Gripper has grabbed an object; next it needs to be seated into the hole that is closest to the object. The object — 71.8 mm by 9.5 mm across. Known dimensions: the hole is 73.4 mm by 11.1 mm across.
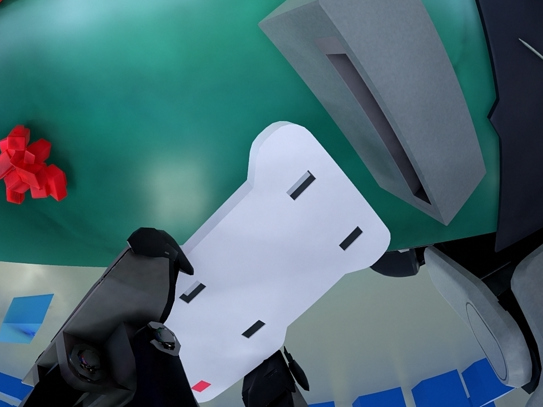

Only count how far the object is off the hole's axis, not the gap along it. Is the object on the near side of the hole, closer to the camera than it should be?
No
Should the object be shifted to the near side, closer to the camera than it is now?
Yes
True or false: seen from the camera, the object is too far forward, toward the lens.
False
